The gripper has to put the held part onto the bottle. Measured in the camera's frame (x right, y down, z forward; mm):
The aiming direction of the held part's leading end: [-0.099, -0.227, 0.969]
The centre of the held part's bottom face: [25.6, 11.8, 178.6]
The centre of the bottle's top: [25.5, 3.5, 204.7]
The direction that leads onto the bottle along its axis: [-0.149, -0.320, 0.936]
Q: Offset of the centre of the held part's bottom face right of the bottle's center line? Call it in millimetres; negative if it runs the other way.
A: -4
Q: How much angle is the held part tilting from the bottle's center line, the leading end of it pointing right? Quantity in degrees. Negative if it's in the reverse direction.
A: +3
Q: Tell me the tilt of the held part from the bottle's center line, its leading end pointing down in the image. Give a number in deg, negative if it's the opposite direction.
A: +6
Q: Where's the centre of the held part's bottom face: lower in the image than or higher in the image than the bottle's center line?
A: higher
